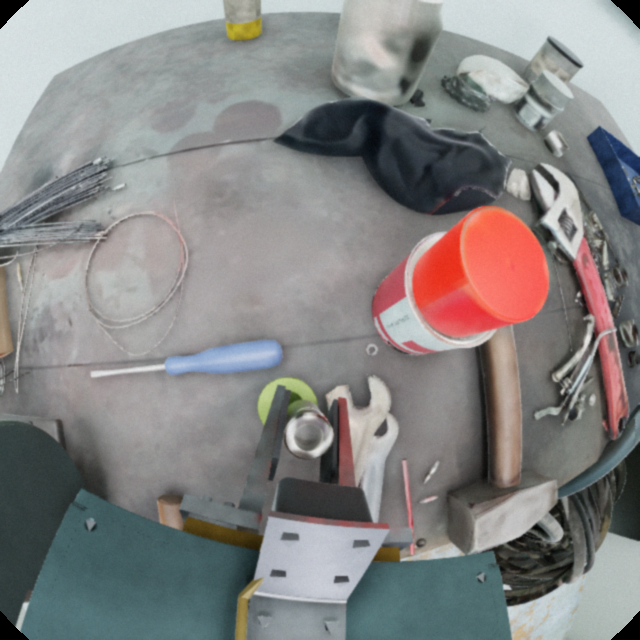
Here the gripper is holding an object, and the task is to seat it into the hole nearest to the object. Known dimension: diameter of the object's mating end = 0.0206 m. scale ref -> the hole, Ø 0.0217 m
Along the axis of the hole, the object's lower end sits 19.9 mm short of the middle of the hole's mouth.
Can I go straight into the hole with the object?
Not yet. Swing the object's back end 3 deg up in the image, pivoting on its leading end. Move the object 9.1 mm left and 3.1 mm up in the image. Then guide it straight in.
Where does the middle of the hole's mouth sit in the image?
(287,407)
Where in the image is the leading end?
(302,416)
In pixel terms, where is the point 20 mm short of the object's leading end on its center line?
(305,424)
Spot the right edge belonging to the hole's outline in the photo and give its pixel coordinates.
(304,407)
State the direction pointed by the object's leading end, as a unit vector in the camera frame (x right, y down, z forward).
[-0.12, 0.12, 0.98]
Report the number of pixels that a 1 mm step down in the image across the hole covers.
1.5
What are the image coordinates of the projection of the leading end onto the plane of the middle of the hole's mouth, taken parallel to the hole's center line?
(301,412)
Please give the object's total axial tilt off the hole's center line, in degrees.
3 deg
